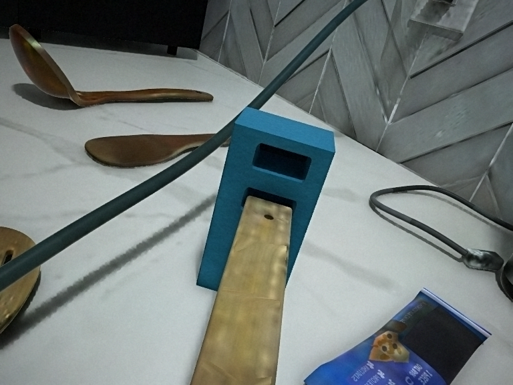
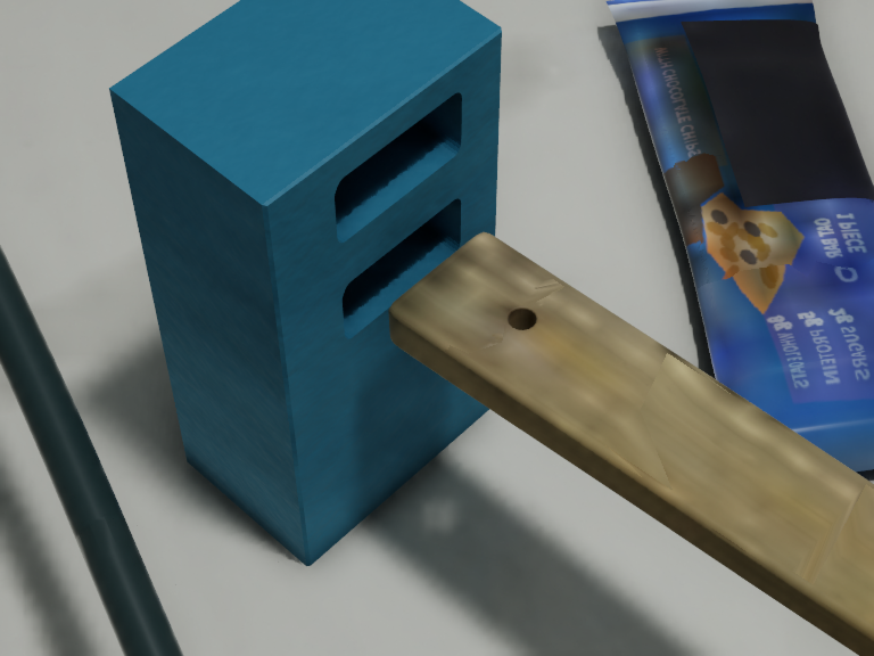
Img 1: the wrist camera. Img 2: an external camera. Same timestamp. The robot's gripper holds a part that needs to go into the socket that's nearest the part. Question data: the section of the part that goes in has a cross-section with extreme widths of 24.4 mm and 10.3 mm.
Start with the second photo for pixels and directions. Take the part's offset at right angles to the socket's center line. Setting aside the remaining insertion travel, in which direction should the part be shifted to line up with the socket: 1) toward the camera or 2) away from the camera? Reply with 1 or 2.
2

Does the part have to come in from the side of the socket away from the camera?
No

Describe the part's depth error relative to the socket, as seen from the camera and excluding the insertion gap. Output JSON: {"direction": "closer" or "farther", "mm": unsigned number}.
{"direction": "closer", "mm": 1.8}

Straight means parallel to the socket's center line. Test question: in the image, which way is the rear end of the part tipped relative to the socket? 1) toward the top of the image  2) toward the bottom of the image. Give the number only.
1

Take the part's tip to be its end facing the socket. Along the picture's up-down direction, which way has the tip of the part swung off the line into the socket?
Downward

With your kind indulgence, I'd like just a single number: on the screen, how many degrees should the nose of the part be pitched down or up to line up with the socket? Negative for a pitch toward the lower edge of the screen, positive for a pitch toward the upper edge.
+1.6°

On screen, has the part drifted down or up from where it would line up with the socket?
Up

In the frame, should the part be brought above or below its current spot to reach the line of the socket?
Below

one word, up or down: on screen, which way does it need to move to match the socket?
down
